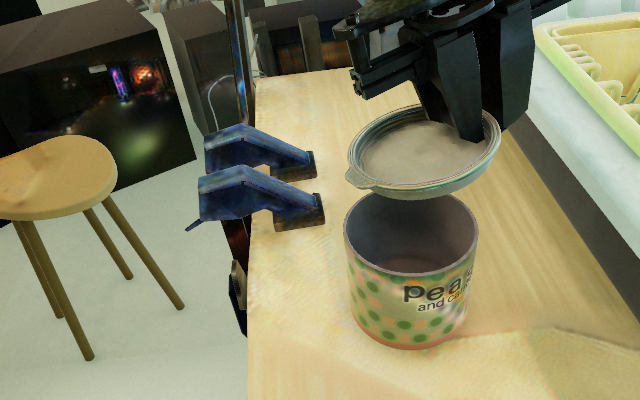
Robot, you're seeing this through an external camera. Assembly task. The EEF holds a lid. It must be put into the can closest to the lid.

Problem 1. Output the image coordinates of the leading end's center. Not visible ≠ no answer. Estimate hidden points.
x=423, y=157

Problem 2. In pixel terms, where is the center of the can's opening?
x=409, y=225

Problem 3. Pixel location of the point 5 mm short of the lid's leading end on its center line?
x=421, y=148

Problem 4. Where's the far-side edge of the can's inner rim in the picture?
x=411, y=185

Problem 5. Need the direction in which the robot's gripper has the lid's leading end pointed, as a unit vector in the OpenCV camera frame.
[0.27, 0.76, 0.59]

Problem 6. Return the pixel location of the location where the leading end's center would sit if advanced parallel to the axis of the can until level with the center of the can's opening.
x=421, y=214

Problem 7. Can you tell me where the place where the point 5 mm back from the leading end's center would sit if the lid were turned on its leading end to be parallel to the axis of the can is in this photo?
x=424, y=148

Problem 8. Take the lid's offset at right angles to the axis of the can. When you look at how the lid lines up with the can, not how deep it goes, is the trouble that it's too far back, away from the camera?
Yes

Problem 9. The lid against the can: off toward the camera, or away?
away

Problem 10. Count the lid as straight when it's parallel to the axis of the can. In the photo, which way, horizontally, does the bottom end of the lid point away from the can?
Right

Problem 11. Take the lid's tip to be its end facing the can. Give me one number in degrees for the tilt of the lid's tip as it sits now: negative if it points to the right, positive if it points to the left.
-11°

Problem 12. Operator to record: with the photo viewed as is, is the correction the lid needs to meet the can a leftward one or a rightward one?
Leftward

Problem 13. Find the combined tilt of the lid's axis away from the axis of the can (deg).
11
